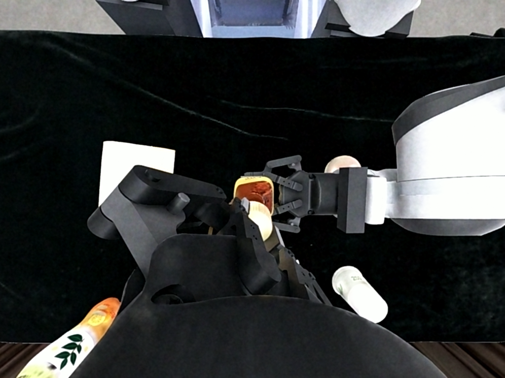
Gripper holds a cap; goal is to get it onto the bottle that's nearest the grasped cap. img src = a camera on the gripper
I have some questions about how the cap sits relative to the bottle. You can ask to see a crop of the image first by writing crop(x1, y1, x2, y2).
crop(210, 160, 310, 260)
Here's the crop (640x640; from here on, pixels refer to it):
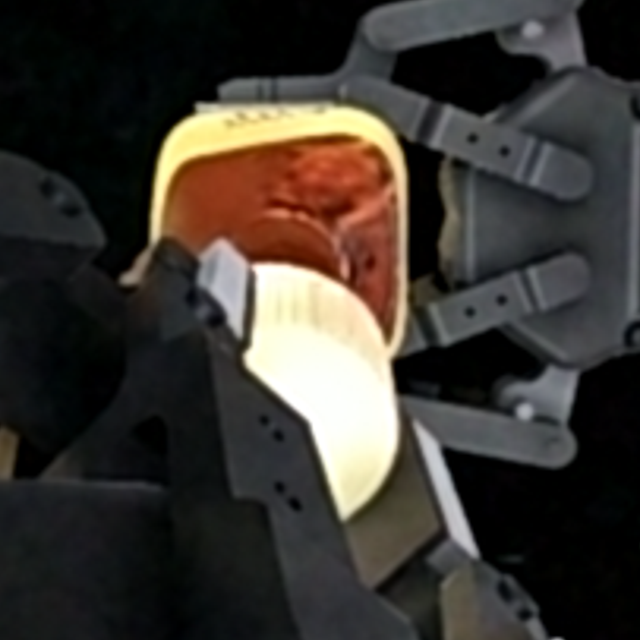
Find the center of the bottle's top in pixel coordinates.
[282, 300]
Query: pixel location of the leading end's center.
[282, 361]
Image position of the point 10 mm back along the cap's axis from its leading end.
[281, 387]
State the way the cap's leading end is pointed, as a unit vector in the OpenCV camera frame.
[0.02, -0.21, 0.98]
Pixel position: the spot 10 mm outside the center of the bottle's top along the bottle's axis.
[283, 312]
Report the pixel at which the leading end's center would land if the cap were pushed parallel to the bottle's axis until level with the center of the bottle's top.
[280, 323]
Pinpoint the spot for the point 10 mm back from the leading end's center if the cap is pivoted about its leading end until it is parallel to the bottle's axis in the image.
[283, 379]
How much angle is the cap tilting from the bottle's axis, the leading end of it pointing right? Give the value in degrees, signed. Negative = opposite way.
1
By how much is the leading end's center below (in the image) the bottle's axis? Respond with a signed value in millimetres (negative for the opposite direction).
4.0
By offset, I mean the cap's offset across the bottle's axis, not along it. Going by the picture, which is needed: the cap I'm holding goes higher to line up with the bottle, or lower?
higher
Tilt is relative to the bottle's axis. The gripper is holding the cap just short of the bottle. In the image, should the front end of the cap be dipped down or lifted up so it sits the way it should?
down
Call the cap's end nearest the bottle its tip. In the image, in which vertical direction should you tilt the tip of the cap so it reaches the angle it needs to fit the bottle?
Down
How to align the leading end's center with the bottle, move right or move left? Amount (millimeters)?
0.4 mm right
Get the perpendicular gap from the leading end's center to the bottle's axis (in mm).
4.0
